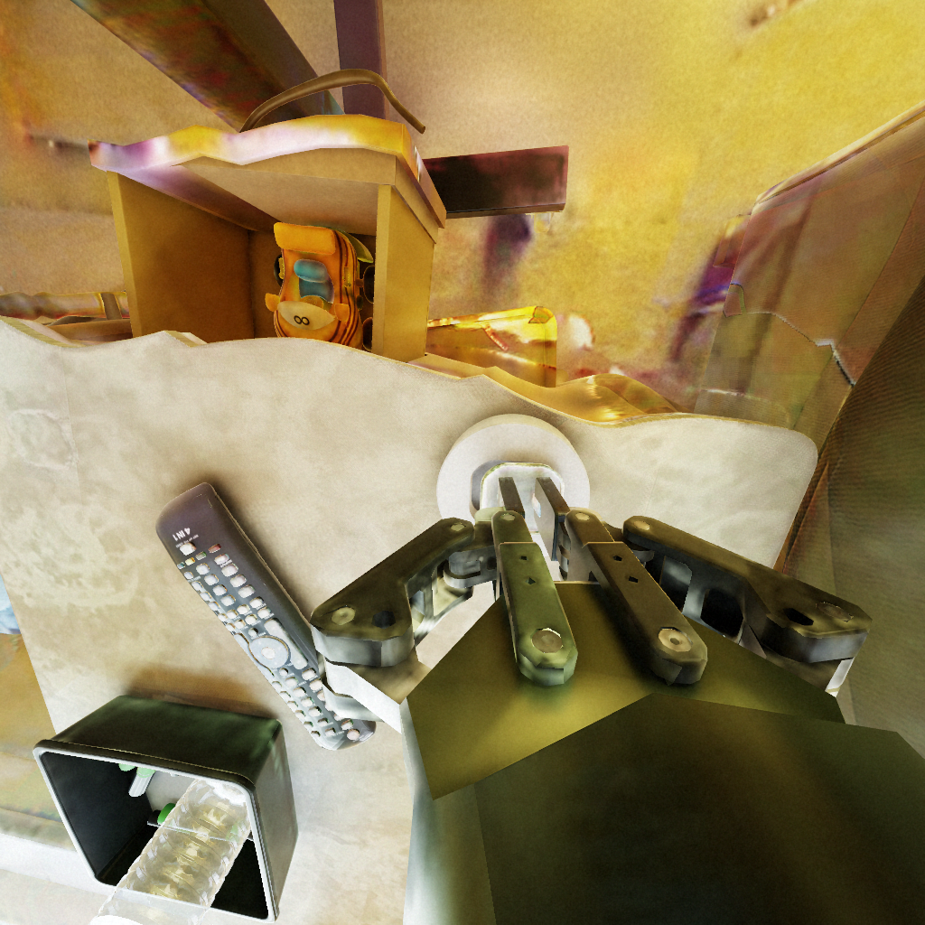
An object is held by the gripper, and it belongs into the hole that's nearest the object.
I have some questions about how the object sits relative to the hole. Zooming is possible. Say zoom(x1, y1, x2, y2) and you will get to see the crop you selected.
zoom(410, 390, 580, 560)
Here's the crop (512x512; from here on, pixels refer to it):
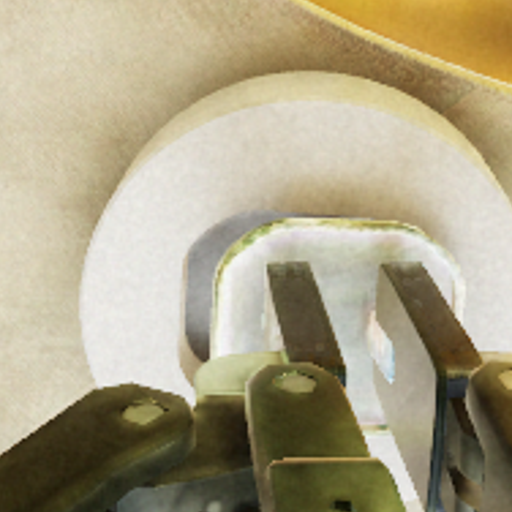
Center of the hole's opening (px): [304, 322]
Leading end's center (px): [333, 325]
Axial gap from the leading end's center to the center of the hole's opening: 5.0 mm
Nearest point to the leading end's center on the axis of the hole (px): [304, 334]
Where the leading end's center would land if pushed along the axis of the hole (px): [332, 313]

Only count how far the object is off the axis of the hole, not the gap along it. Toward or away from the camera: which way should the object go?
Away from the camera

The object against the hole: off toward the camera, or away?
toward the camera

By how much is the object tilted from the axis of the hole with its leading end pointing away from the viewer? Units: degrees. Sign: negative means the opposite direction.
5

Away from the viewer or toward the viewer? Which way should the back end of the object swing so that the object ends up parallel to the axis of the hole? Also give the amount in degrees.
Away, 5°

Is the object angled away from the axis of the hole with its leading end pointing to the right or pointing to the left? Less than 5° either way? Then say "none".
Left

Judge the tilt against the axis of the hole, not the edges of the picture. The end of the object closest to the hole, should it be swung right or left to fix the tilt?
It should be swung right.
